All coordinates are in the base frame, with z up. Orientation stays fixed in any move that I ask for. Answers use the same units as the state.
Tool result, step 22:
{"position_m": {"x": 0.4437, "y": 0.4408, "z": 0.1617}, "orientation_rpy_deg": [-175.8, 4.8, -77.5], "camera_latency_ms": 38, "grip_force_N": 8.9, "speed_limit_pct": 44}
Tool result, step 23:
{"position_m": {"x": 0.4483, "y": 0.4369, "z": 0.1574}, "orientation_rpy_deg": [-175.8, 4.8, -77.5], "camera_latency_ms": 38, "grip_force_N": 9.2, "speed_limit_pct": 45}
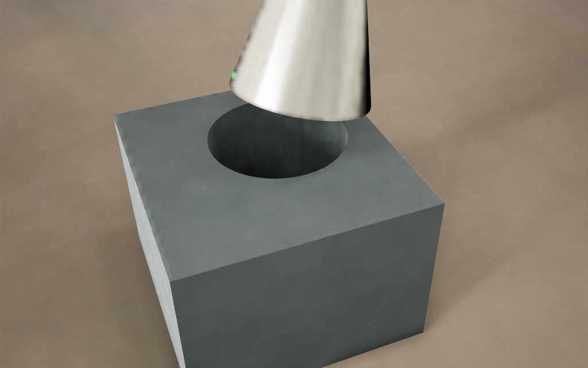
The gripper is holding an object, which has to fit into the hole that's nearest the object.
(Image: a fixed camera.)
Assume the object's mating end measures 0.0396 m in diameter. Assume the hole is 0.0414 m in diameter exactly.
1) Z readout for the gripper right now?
0.1574
